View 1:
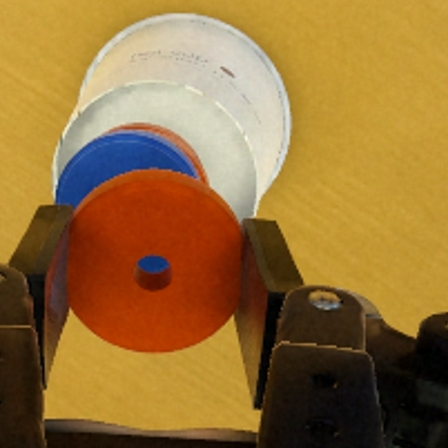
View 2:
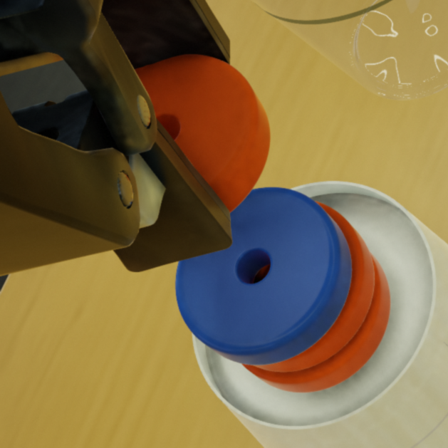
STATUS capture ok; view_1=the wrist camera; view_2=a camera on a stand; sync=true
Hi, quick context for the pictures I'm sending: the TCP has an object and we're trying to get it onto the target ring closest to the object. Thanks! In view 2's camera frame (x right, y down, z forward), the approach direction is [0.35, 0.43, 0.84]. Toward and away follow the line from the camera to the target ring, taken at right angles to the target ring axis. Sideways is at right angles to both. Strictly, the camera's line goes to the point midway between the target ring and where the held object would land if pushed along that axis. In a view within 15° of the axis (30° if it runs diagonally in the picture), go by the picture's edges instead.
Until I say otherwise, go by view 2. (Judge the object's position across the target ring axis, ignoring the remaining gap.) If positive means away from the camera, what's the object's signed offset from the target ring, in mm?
+8 mm

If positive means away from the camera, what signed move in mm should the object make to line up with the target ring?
-8 mm

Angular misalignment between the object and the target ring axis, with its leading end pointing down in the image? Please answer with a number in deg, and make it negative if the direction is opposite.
7

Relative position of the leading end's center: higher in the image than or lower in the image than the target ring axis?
higher

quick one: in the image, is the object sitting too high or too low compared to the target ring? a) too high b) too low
a
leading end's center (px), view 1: (153, 253)
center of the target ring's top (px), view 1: (127, 210)
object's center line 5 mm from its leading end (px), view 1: (153, 263)
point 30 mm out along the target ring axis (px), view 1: (106, 248)
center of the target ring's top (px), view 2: (253, 265)
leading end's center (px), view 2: (181, 159)
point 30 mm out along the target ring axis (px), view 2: (187, 207)
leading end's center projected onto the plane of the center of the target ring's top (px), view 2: (248, 223)
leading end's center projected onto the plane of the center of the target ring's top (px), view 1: (167, 212)
